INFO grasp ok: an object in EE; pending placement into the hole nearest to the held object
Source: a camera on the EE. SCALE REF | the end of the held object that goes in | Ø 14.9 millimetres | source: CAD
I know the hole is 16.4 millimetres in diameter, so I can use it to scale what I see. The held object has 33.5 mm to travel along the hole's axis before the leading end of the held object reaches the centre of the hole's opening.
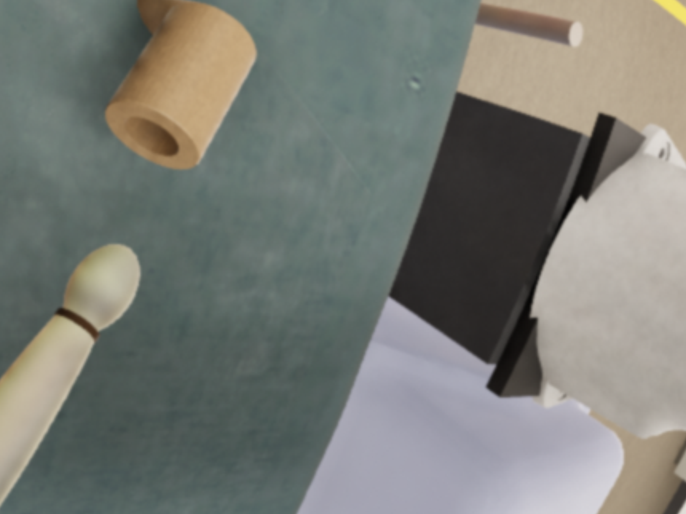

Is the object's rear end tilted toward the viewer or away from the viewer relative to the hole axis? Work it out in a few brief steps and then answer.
If it were straight, the object would be seen about 73° from end-on
It's seen about 69° from end-on
Its rear end leans 73 - 69 = 4° toward the viewer, so its leading end points away from the viewer
Answer: Toward
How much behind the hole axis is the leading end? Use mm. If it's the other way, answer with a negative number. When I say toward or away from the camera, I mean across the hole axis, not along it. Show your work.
Leading end at (127, 248), hole at (151, 136)
Gap along the axis ≈ 33.5 mm
Pushed straight in, it lands at (190, 139)
Its miss has a component of 17.5 px toward the viewer
Scale that way ≈ 1.72 px/mm
Offset = 17.5 / 1.72 = 10.2 mm
Answer: -10.2
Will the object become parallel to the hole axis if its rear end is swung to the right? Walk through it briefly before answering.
Leading end at (127, 248)
50 mm back along its center line: (8, 426)
If it were straight, that would be at (19, 433)
The difference has a component of 12.9 px to the left
At about 4.58 px/mm, that's 12.9 / 4.58 = 2.8 mm
Its rear end leans asin(2.8 / 50) = 3° that way, so its leading end points to the right
Answer: Yes
